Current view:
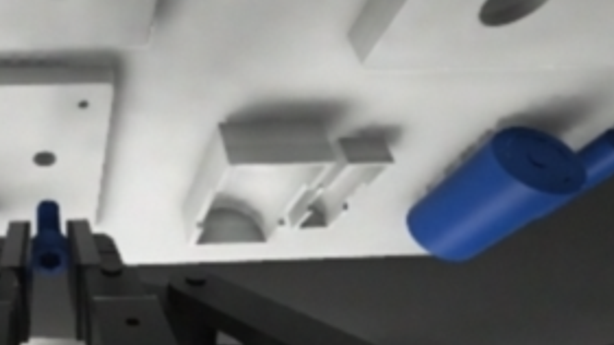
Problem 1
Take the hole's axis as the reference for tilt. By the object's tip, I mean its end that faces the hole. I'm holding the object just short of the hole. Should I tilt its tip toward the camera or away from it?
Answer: Toward the camera.

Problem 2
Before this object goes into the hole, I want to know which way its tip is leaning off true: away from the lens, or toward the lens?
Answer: Away from the lens
